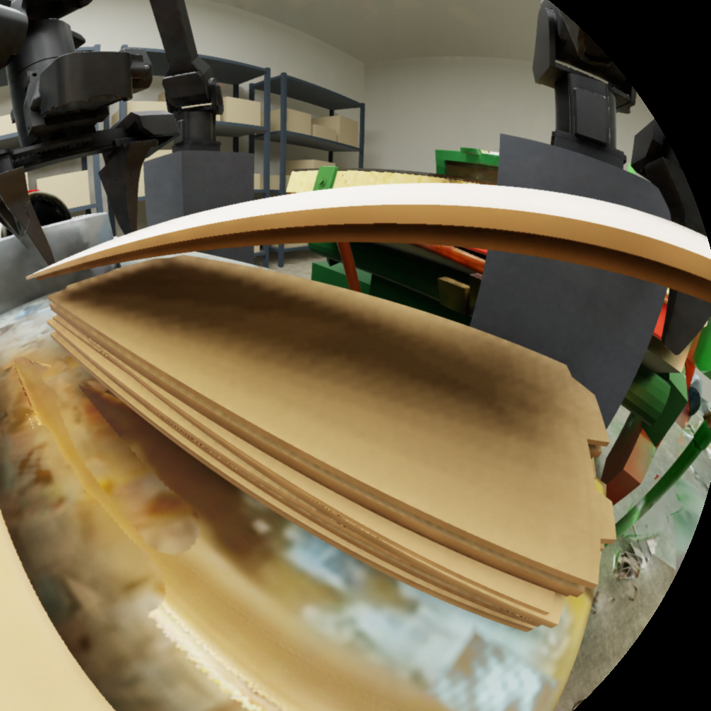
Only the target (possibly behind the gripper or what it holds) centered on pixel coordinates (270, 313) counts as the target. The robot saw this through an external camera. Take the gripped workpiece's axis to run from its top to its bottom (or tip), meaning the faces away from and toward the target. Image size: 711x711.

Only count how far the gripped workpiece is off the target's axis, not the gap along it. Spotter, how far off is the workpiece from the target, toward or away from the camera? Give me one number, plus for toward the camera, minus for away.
+8.6 mm

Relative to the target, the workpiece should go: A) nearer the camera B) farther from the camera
B

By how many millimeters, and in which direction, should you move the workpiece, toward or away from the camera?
8.6 mm away from the camera

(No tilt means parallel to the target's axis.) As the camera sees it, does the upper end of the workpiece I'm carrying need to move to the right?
Yes

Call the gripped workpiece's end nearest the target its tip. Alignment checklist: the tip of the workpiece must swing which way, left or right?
left

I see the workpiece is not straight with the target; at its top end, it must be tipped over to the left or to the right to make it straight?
It must be tipped to the right.
